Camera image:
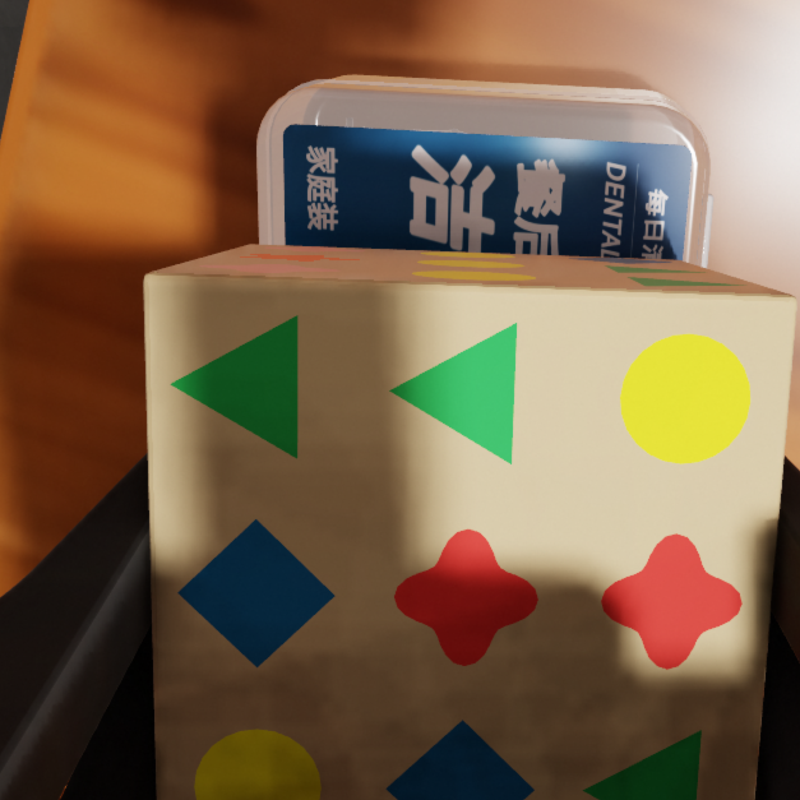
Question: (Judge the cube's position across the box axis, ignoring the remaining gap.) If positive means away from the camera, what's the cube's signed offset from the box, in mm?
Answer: +1 mm

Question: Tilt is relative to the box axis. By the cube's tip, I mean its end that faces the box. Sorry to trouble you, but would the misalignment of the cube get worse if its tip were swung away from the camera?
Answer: Yes

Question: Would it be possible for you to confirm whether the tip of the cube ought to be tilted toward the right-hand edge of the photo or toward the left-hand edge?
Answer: It ought to be tilted toward the right-hand edge.
